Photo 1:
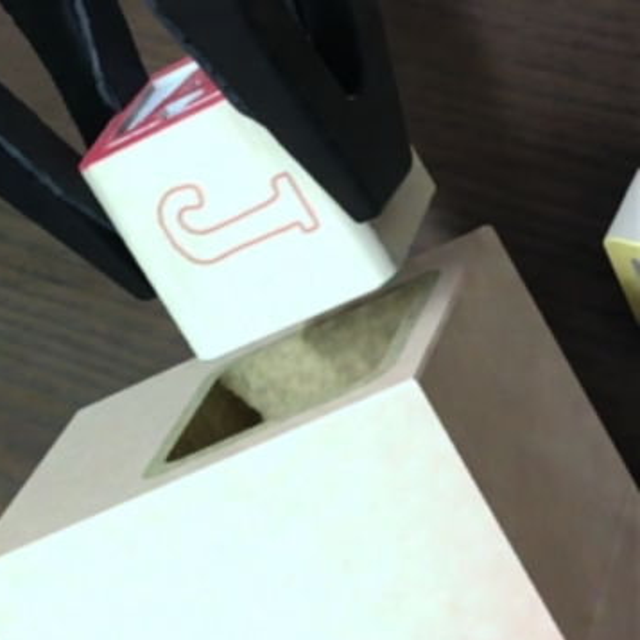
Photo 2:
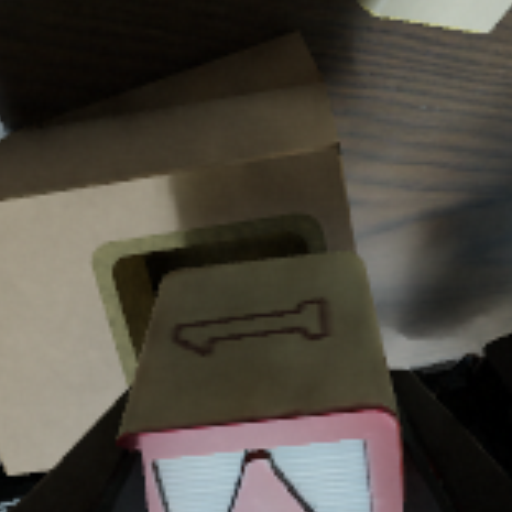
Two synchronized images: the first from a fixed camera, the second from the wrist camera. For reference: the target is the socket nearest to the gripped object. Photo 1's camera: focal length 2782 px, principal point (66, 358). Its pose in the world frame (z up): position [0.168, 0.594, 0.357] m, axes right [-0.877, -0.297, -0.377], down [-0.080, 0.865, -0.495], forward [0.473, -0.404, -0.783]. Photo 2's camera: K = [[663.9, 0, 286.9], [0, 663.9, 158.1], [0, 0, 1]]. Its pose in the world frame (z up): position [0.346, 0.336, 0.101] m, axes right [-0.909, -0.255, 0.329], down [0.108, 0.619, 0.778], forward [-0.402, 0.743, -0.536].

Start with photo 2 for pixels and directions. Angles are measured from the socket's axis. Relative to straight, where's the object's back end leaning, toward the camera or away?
It's leaning away from the camera.
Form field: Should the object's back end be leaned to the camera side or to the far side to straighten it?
The back end should be leaned 4° to the camera side.
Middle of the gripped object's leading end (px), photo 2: (273, 342)
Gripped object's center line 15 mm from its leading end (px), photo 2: (272, 417)
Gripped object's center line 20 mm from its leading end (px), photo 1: (241, 146)
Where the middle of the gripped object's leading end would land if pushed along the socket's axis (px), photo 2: (274, 307)
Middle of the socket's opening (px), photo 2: (225, 329)
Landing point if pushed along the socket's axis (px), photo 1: (356, 337)
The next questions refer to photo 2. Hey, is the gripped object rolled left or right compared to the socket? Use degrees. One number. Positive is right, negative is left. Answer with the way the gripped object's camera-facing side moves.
2
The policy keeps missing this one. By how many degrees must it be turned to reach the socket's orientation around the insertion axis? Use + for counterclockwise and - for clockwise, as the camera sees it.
2°
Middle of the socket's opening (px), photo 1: (294, 371)
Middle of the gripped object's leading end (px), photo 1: (320, 274)
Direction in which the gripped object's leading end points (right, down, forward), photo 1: [0.52, 0.81, 0.27]
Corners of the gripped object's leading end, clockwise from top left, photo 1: (251, 266), (441, 181), (396, 282), (195, 369)
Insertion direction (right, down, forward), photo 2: [0.00, -0.33, 0.94]
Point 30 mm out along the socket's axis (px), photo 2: (204, 466)
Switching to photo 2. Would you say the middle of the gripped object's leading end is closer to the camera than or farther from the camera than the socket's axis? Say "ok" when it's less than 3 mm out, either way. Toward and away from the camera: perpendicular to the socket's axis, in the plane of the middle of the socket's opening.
Closer
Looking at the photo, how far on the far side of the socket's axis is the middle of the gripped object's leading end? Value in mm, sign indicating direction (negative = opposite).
-5.0
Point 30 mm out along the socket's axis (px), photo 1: (180, 176)
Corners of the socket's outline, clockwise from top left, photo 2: (107, 258), (304, 228), (334, 394), (153, 419)
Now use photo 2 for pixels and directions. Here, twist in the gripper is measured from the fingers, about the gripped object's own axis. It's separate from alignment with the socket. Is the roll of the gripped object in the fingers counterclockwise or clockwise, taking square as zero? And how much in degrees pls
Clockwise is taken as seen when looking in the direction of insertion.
7° counterclockwise
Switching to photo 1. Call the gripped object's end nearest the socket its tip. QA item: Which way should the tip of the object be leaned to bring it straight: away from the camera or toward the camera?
The tip should be leaned 4° toward the camera.
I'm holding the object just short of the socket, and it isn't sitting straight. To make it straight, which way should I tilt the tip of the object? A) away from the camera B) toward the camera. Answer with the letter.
B
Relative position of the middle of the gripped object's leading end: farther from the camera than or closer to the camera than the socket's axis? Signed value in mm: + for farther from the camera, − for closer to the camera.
-0.8
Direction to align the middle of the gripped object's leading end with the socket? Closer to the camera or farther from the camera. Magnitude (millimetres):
0.8 mm farther
